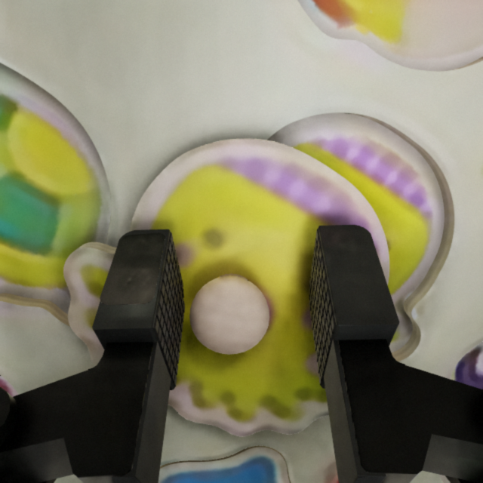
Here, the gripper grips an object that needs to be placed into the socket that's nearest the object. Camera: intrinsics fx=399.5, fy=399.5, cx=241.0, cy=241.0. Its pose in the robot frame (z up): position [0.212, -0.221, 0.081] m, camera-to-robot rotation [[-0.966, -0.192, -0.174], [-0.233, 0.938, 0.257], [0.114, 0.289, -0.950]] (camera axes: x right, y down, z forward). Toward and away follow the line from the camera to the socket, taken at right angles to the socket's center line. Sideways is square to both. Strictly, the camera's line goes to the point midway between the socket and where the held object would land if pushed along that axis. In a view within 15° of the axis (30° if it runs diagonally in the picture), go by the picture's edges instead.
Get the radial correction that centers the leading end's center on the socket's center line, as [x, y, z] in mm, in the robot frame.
[-17.1, -8.0, 0.0]

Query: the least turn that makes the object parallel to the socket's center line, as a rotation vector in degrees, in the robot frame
[1, -7, 0]

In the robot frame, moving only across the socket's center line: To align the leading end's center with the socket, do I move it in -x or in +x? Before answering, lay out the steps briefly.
Move right ≈ 18.3 mm, along [-0.77, -0.64, 0.00]
Move away from the camera ≈ 4.7 mm, along [-0.64, 0.77, 0.00]
x: 18.3 × -0.77 + 4.7 × -0.64 = -17.1 mm
=> -x

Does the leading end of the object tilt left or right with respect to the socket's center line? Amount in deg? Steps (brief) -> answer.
Leading end at (231, 302)
10 mm back along its center line: (229, 328)
If it were straight, that would be at (237, 328)
The difference has a component of 6.3 px left
At about 5.96 px/mm, that's 6.3 / 5.96 = 1.1 mm
Its tail end leans asin(1.1 / 10) = 6° that way, so its leading end points right
=> Right, 6°

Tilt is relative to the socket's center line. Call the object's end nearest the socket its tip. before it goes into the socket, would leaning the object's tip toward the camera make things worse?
no

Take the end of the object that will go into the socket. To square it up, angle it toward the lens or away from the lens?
Toward the lens

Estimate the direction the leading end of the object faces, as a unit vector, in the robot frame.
[-0.13, -0.01, -0.99]

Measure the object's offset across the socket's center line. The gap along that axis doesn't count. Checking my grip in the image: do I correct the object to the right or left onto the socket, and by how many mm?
Right, 18.3 mm

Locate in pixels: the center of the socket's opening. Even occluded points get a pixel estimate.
(318, 270)

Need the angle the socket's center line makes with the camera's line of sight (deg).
27°

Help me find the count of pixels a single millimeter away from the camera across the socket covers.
4.4

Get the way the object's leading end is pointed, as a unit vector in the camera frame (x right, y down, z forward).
[0.01, -0.28, 0.96]

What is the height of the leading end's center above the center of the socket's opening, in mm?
5.2 mm

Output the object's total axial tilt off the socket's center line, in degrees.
7°
